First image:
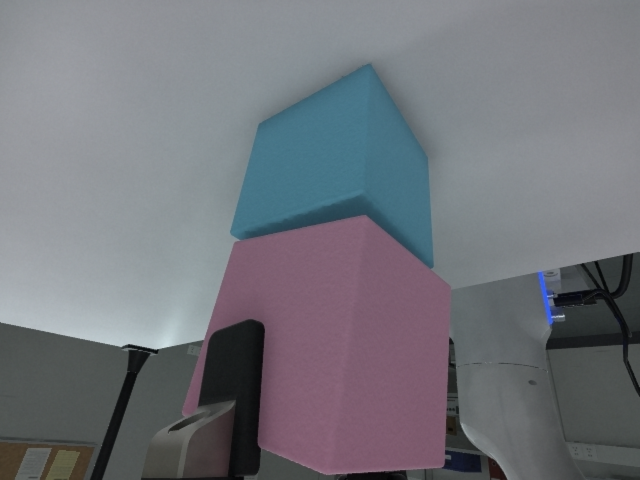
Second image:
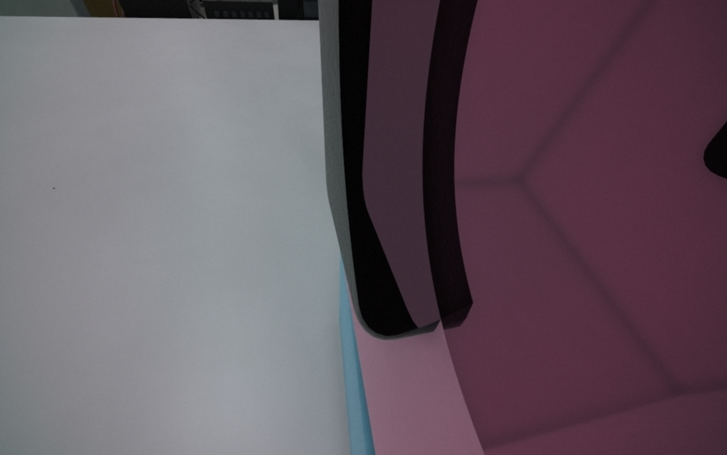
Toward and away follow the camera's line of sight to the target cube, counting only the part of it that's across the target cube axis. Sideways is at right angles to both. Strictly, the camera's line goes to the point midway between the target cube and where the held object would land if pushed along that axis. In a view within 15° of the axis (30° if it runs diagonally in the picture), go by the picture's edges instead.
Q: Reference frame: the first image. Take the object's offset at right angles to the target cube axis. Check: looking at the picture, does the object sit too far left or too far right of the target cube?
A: Too far right
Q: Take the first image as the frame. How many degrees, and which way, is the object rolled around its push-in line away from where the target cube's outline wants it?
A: 4° counterclockwise.
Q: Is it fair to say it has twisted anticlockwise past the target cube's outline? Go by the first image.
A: Yes
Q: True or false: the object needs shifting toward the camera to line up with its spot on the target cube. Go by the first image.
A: False
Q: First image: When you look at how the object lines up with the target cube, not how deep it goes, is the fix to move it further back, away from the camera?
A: Yes
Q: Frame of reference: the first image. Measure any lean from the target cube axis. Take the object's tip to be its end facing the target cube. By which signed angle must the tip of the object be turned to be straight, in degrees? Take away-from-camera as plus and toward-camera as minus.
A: +5°
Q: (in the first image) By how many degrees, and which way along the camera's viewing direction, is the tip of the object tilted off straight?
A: 5° toward the camera
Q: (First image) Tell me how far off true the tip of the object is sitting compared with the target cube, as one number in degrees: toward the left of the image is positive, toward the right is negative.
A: -5°
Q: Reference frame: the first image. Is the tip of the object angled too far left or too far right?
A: Too far right
